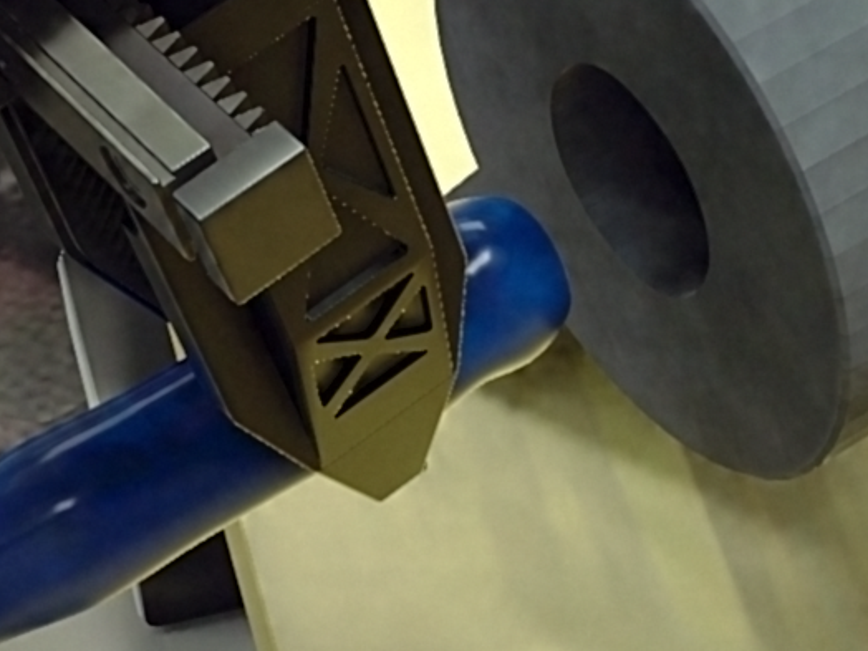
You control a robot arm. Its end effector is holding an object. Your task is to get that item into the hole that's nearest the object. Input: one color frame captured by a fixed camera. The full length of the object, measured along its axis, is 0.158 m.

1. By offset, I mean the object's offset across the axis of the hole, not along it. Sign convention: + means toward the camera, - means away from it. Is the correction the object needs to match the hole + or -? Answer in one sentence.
The correction is +.

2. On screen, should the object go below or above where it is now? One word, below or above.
above

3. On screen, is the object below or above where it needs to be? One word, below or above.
below

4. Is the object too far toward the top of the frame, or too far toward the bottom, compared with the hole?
Too far toward the bottom
